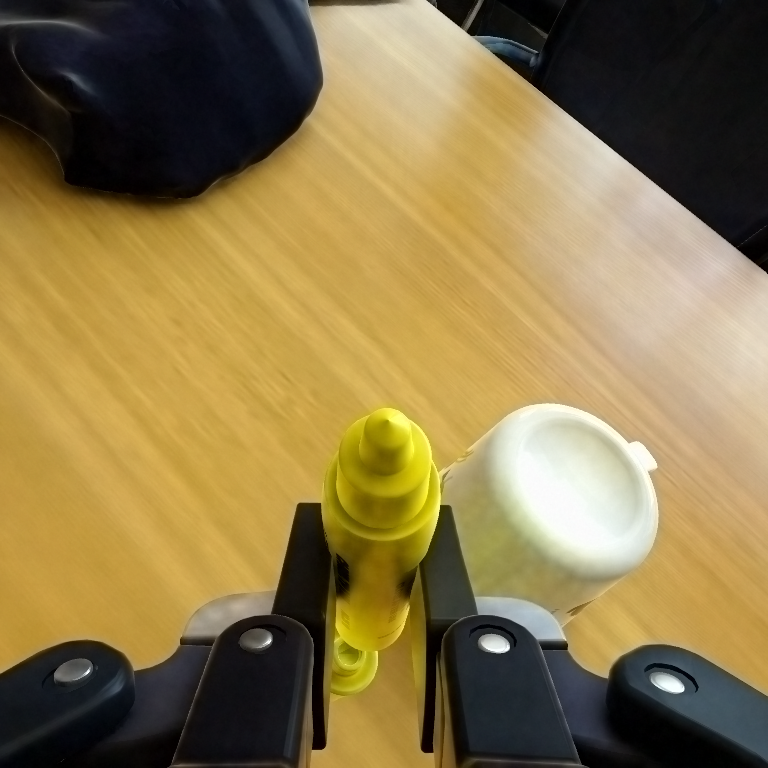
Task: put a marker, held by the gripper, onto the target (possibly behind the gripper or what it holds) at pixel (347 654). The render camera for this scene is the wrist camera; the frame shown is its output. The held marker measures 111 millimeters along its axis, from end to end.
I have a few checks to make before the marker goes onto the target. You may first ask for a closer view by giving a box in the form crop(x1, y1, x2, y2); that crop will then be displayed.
crop(320, 560, 450, 690)
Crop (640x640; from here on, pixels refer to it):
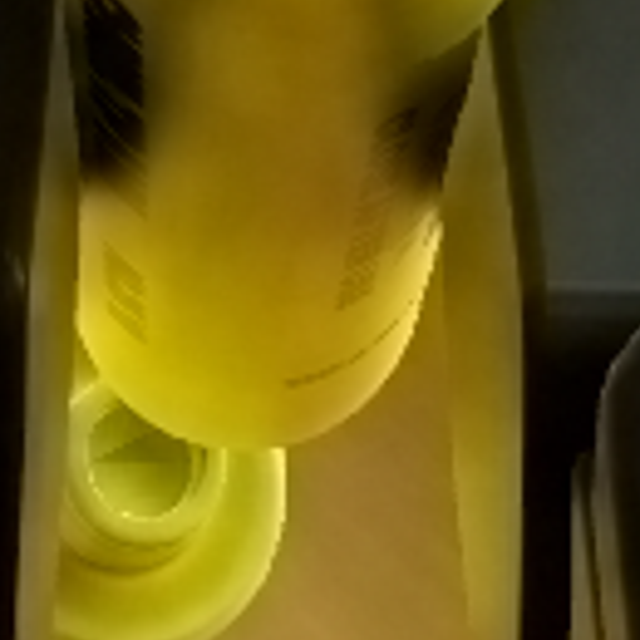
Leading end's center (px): (245, 267)
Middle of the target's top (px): (137, 463)
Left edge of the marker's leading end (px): (69, 261)
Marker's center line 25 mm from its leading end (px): (255, 159)
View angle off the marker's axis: 11°
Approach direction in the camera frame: [-0.29, 0.54, 0.79]
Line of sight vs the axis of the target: 18°
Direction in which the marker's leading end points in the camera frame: [-0.04, 0.50, 0.87]
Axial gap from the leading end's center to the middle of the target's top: 10 mm
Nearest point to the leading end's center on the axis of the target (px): (187, 418)
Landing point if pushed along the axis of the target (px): (193, 317)
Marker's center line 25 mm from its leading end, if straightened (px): (393, 122)
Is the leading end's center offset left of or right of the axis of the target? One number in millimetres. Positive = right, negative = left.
3
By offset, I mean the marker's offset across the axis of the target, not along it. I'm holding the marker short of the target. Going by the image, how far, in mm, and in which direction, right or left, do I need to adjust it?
3 mm, left
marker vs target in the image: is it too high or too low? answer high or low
high
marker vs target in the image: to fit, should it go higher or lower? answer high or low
low
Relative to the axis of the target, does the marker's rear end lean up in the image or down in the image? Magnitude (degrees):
5° down
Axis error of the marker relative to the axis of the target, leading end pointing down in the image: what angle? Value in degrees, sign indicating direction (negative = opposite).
-5
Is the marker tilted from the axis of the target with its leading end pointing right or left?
Right
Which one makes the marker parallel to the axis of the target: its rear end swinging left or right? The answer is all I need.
Right
